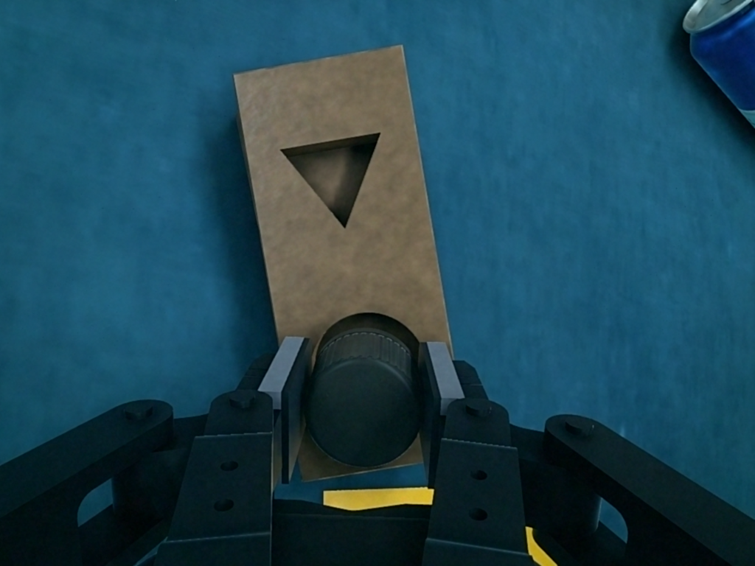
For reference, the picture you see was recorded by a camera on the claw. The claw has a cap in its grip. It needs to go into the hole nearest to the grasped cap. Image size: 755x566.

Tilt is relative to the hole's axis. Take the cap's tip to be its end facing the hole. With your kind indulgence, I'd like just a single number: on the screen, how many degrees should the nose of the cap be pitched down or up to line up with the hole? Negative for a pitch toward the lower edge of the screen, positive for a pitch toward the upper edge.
-14°
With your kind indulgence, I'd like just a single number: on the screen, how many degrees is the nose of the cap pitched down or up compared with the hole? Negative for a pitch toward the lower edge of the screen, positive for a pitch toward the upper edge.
+14°
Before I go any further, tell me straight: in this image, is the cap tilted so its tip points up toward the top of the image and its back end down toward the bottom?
Yes
